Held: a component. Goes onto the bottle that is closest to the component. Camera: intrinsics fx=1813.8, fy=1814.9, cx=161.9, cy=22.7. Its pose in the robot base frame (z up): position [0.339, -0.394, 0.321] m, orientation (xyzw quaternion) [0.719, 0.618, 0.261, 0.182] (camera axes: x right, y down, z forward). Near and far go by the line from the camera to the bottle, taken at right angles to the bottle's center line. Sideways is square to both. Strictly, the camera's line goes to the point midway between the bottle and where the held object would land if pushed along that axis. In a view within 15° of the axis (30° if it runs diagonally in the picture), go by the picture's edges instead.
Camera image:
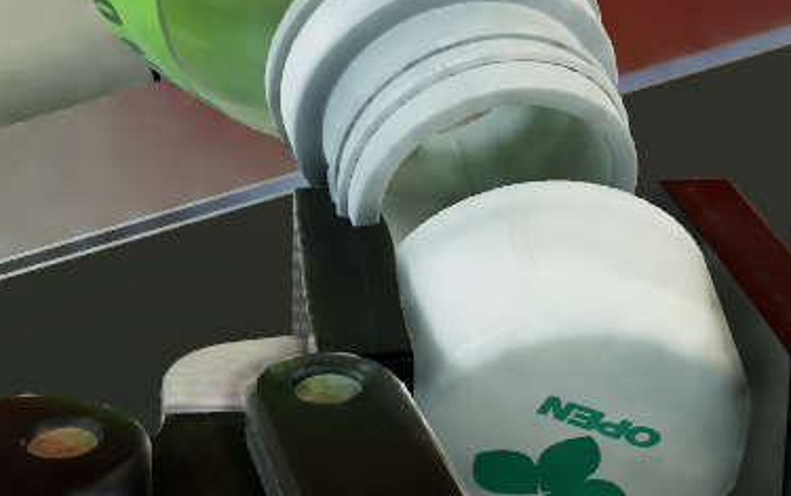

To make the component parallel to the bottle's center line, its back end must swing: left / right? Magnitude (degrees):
right, 7°

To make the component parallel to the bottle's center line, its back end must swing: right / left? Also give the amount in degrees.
right, 7°

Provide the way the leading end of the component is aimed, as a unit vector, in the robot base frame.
[0.03, 0.14, -0.99]

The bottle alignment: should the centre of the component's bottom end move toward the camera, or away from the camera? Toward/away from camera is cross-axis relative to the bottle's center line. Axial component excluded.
toward

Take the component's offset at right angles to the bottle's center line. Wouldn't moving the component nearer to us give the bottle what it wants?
Yes

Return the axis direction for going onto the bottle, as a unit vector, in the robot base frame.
[0.00, 0.00, -1.00]

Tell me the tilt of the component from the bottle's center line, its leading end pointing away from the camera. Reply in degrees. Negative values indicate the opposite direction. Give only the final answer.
4
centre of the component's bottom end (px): [534, 305]
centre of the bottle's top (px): [497, 202]
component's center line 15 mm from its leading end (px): [566, 436]
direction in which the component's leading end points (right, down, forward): [0.00, -0.58, 0.82]
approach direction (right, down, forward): [-0.15, -0.58, 0.80]
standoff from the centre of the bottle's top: 5 mm
